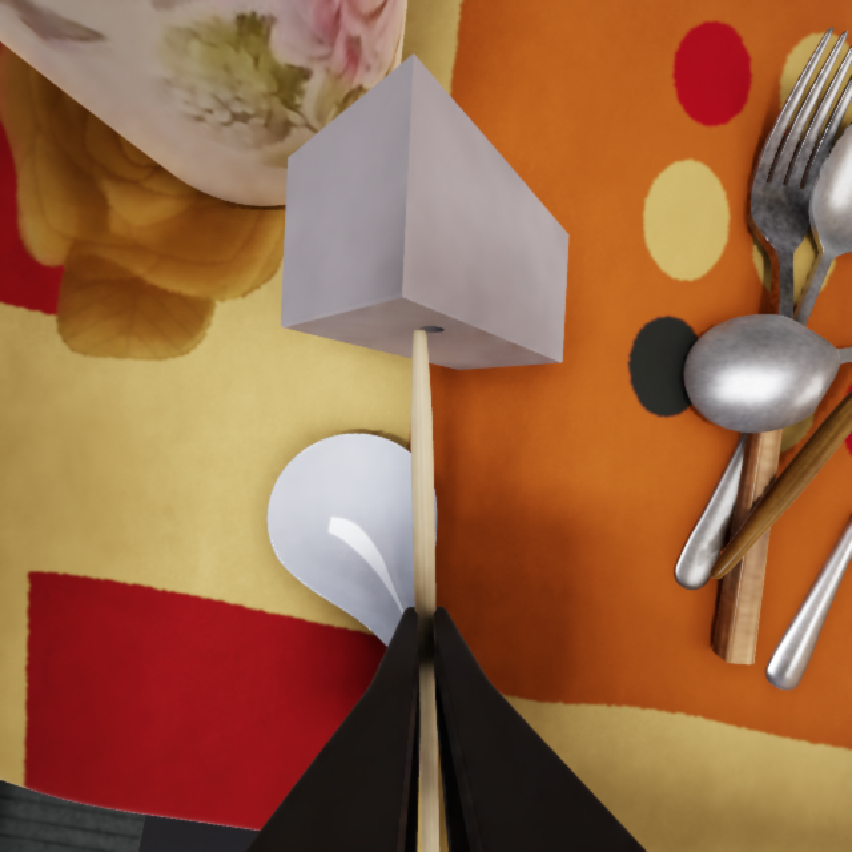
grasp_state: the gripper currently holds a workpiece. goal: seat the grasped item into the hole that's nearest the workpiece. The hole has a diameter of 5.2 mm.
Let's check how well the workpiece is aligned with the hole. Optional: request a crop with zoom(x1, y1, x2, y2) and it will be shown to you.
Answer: zoom(330, 280, 480, 430)
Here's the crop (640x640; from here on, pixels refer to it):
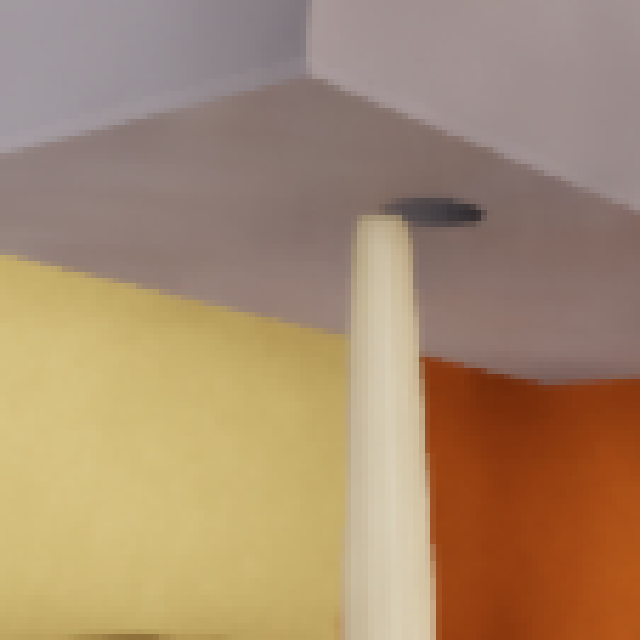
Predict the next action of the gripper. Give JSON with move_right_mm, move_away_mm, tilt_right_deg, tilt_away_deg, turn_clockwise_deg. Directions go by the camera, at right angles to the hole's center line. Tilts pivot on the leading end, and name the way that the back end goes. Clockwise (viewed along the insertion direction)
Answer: {"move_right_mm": 2.5, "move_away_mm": 2.1, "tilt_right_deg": -4, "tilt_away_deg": -15, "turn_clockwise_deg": 0}
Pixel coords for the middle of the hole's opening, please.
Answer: (432, 212)
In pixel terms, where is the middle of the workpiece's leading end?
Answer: (380, 215)
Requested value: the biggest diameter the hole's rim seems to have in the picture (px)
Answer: 106 px
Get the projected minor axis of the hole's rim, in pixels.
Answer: 27 px
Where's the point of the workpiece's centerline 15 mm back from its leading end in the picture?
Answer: (387, 520)
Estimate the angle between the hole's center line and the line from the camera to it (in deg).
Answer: 76°
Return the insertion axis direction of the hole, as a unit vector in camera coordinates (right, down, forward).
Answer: [0.05, -1.00, -0.01]
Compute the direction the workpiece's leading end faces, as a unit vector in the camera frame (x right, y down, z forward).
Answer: [-0.02, -0.96, -0.27]
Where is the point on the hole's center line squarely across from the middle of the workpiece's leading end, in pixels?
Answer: (431, 228)
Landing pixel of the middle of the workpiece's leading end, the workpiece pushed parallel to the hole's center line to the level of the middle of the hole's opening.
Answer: (381, 198)
